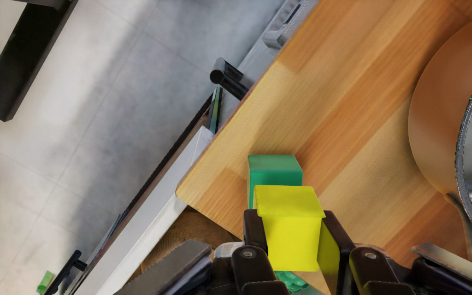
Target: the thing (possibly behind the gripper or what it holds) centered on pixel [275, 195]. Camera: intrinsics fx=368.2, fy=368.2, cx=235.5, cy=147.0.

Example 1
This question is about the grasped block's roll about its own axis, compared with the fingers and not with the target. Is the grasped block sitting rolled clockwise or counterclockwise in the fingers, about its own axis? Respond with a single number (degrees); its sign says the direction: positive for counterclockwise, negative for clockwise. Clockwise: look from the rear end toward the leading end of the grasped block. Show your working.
Across its leading end, its midline runs from (252, 209) to (309, 211)
Square in the fingers, that would run from (252, 209) to (309, 211)
So it's rolled about 0°
Final answer: 0

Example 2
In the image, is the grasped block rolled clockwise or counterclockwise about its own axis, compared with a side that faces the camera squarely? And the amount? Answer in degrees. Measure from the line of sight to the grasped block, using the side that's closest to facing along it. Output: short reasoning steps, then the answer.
Across its leading end, its midline runs from (252, 209) to (309, 211)
Square to the camera, that would run from (253, 217) to (309, 203)
So it's rolled about 17° clockwise
Final answer: 17° clockwise

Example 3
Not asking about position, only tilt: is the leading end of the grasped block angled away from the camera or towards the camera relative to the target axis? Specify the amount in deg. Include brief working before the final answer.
If it were straight, the grasped block would be seen about 28° from end-on
It's seen about 31° from end-on
Its rear end leans 31 - 28 = 3° away from the camera, so its leading end points towards the camera
Final answer: 3° towards

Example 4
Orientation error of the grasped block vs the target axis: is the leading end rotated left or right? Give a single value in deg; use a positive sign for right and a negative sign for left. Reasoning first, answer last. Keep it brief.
Leading end at (281, 210)
20 mm back along its center line: (286, 232)
If it were straight, that would be at (287, 230)
The difference has a component of 1.1 px left
At about 2.18 px/mm, that's 1.1 / 2.18 = 0.5 mm
Its rear end leans asin(0.5 / 20) = 1° that way, so its leading end points right
Final answer: 1
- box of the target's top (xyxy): [249, 171, 303, 218]
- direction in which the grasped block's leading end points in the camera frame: [-0.01, -0.35, 0.94]
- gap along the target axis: 17.9 mm
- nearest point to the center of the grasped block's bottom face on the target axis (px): (280, 210)
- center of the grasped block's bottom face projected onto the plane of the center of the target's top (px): (276, 195)
